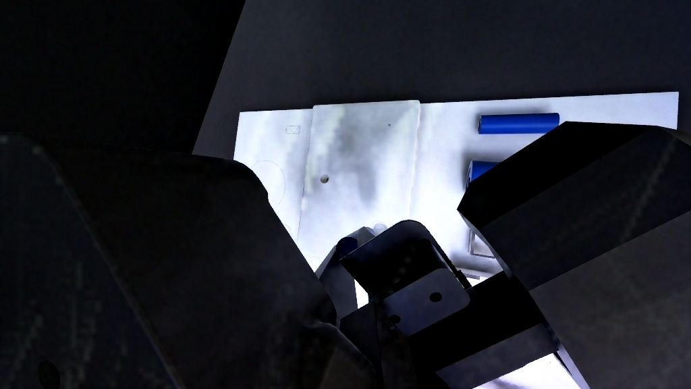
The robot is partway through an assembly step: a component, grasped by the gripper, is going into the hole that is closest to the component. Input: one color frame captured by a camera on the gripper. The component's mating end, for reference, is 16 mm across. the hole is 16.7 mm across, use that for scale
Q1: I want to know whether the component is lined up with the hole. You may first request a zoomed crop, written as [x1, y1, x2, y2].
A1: [330, 190, 430, 290]
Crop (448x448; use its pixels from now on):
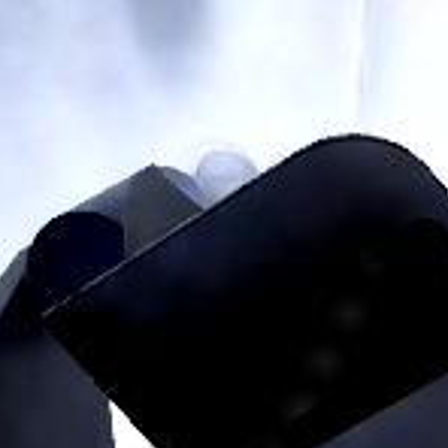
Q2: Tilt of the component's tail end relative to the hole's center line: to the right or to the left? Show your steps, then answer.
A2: Leading end at [162, 211]
30 mm back along its center line: [118, 245]
If it were straight, that would be at [105, 229]
The difference has a component of 12.5 px to the right
At about 6.57 px/mm, that's 12.5 / 6.57 = 1.9 mm
Its tail end leans asin(1.9 / 30) = 4° that way, so its leading end points to the left
Final answer: right
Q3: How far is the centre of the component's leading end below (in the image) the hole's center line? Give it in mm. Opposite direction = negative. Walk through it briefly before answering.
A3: Leading end at [162, 211], hole at [218, 188]
Gap along the axis ≈ 30.4 mm
Pushed straight in, it lands at [204, 198]
Its miss has a component of 10.9 px toward the bottom of the picture
Scale that way ≈ 5.12 px/mm
Offset = 10.9 / 5.12 = 2.1 mm
Final answer: 2.1
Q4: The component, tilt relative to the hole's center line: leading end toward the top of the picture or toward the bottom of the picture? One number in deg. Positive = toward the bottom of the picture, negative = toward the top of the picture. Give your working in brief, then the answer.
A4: Leading end at [162, 211]
30 mm back along its center line: [118, 245]
If it were straight, that would be at [105, 229]
The difference has a component of 15.3 px toward the bottom of the picture
At about 7.01 px/mm, that's 15.3 / 7.01 = 2.2 mm
Its tail end leans asin(2.2 / 30) = 4° that way, so its leading end points toward the top of the picture
Final answer: -4
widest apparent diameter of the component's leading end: 95 px
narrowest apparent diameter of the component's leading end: 90 px
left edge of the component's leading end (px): [117, 210]
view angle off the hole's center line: 13°
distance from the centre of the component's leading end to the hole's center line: 3.6 mm
